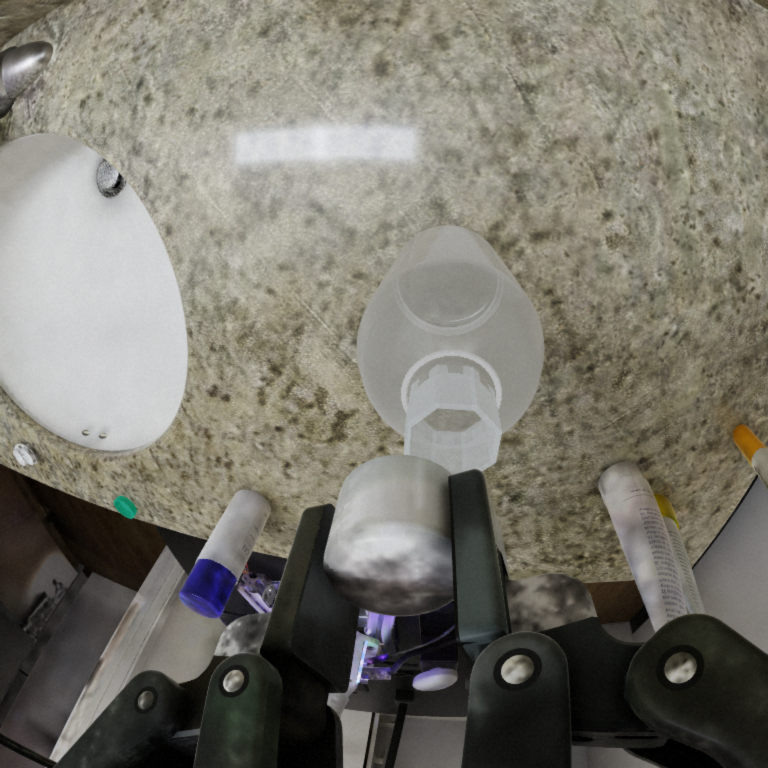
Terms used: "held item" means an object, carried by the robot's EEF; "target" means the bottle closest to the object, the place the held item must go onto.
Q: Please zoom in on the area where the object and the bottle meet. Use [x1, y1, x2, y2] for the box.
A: [280, 360, 550, 630]
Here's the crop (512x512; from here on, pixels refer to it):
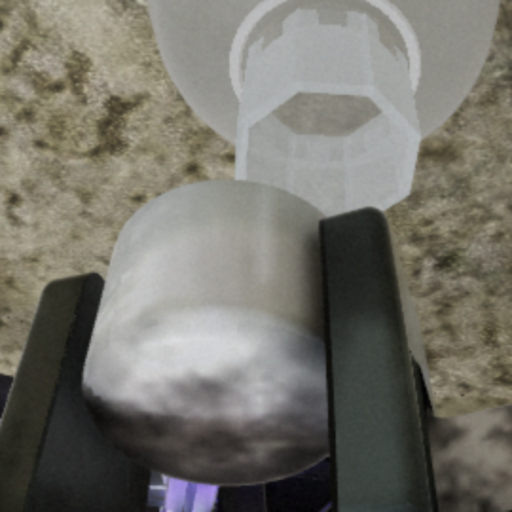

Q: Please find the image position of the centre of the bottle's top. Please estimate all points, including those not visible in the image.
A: (326, 161)

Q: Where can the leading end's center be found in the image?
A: (230, 275)

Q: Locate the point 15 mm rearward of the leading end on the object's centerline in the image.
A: (224, 369)

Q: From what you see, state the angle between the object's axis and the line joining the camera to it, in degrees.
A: 42.8°

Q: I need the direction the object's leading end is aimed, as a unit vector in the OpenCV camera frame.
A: [0.07, -0.43, 0.90]

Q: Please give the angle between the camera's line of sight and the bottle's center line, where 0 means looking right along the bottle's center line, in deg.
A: 37.9°

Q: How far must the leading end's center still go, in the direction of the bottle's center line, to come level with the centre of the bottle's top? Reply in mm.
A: 9 mm

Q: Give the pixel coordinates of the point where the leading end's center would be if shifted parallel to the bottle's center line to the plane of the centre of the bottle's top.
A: (236, 227)

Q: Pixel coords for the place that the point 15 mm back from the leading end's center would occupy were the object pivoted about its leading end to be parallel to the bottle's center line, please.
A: (216, 375)

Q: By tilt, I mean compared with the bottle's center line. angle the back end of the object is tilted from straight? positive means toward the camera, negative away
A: +3.9°

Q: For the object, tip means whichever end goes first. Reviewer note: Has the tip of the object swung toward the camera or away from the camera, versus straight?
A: The tip has swung 3.9° away from the camera.

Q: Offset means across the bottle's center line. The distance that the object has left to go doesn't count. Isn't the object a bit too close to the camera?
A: No

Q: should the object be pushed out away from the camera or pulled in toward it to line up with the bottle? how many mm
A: pulled in toward the camera, 12 mm

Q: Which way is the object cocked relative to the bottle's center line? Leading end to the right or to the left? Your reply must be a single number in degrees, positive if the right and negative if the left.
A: -3.2

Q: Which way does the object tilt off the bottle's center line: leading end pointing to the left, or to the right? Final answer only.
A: left

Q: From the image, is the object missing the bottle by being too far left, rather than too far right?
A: Yes

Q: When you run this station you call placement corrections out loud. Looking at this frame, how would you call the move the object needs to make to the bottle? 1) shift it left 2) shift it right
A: 2
